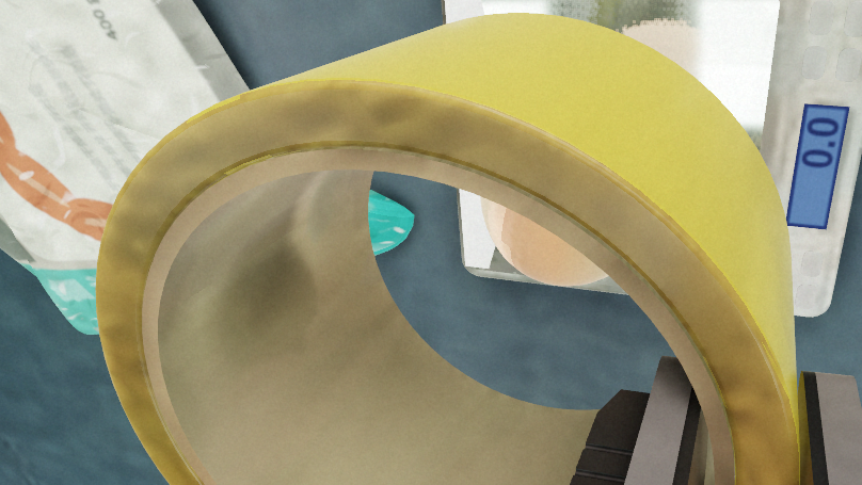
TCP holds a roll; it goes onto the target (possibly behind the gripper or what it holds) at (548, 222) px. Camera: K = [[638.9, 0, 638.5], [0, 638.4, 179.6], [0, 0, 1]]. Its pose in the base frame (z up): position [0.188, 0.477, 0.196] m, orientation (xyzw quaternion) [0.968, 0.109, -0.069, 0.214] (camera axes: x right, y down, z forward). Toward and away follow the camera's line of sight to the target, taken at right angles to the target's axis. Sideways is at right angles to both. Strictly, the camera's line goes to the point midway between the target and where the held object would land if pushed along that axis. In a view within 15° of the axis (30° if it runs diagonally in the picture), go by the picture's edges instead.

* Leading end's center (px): (544, 258)
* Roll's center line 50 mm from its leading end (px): (427, 431)
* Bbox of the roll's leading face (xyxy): [325, 13, 791, 444]
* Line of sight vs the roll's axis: 35°
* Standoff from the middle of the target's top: 16.5 mm
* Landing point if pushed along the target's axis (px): (566, 222)
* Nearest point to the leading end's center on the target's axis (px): (524, 257)

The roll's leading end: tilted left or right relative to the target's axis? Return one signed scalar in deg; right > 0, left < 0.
+1

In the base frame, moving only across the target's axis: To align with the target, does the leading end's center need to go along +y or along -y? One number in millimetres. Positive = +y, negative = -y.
-1.2

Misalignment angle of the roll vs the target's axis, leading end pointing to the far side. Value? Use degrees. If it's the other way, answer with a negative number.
+1

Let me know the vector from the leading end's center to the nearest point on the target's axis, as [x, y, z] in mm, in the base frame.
[-4.2, -1.2, 0.0]

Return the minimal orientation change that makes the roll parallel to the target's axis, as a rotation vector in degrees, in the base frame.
[1, 1, 0]

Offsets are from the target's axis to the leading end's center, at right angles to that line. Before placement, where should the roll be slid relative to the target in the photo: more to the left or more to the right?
It should be slid more to the left.

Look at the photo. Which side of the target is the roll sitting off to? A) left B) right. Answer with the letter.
B

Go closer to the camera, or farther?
Farther.

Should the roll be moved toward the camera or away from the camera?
away from the camera
